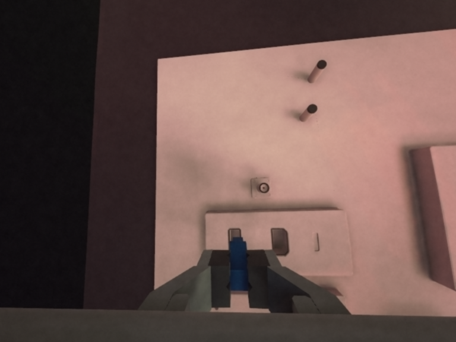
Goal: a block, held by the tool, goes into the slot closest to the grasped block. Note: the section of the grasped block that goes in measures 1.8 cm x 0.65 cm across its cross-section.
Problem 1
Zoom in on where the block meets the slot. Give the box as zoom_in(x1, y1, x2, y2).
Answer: zoom_in(180, 210, 280, 310)
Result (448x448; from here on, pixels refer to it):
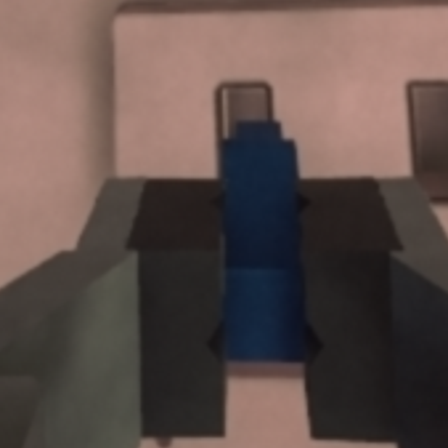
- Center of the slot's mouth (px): (246, 144)
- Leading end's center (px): (261, 183)
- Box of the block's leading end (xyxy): [236, 119, 286, 246]
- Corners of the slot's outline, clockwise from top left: (221, 89), (266, 88), (271, 200), (225, 200)
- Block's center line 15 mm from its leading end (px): (264, 248)
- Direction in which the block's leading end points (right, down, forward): [0.05, 0.02, 1.00]
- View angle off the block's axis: 27°
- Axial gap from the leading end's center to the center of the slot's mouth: 30.2 mm
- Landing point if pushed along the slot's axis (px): (261, 112)
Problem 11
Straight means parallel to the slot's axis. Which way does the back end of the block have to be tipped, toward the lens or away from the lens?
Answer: Toward the lens
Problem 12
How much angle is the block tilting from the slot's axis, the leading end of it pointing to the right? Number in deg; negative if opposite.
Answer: -2
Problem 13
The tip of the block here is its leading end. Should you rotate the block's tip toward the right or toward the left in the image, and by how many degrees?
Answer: Toward the right, 2°
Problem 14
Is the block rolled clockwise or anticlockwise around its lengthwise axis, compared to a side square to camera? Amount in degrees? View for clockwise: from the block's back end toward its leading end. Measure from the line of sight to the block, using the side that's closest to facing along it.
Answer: 0°
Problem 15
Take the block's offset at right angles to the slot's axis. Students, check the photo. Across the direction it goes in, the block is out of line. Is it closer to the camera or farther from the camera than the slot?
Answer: Closer
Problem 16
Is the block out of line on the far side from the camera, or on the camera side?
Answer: On the camera side, 6.0 mm.
